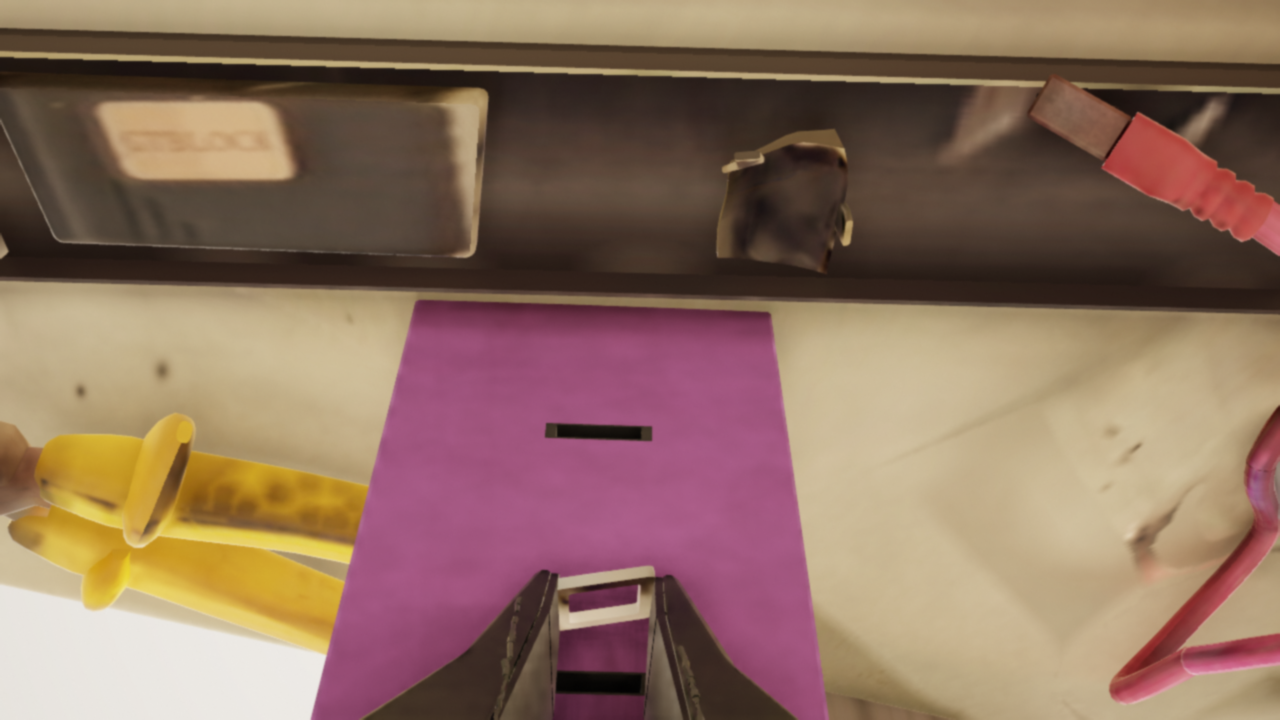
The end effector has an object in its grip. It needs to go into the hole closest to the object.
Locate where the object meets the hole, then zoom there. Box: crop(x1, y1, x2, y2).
crop(480, 490, 710, 720)
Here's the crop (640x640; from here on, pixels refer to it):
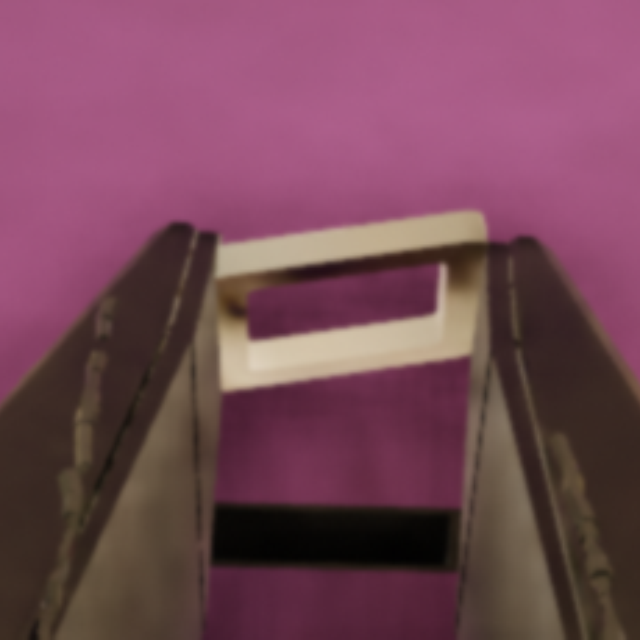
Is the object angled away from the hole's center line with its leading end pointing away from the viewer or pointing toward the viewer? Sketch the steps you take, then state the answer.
If it were straight, the object would be seen about 35° from end-on
It's seen about 24° from end-on
Its rear end leans 35 - 24 = 11° toward the viewer, so its leading end points away from the viewer
So: Away
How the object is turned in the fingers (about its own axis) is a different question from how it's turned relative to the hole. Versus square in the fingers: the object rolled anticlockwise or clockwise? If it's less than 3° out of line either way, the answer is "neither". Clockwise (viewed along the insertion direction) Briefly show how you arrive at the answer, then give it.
Across its leading end, its midline runs from [209, 378] to [475, 339]
Square in the fingers, that would run from [208, 350] to [477, 367]
So it's rolled about 13° anticlockwise
So: Anticlockwise
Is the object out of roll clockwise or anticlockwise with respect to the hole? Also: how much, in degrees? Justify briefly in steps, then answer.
Across its leading end, its midline runs from [209, 378] to [475, 339]
Matched to the hole, that would run from [208, 355] to [477, 363]
So it's rolled about 11° anticlockwise
So: 11° anticlockwise
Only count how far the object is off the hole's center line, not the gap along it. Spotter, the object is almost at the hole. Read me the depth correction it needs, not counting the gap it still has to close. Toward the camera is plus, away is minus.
+5.5 mm
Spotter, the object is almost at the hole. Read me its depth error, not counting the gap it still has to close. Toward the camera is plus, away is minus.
-5.5 mm
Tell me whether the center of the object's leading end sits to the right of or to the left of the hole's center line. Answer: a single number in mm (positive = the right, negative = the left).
1.8
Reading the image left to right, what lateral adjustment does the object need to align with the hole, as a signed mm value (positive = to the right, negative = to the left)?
-1.8 mm
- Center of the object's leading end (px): [343, 359]
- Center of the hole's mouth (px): [302, 536]
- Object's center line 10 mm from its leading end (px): [347, 274]
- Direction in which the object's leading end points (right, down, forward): [-0.05, 0.60, 0.80]
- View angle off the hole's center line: 32°
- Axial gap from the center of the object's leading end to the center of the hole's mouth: 7.5 mm
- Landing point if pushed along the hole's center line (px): [339, 443]
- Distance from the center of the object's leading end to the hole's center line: 5.8 mm
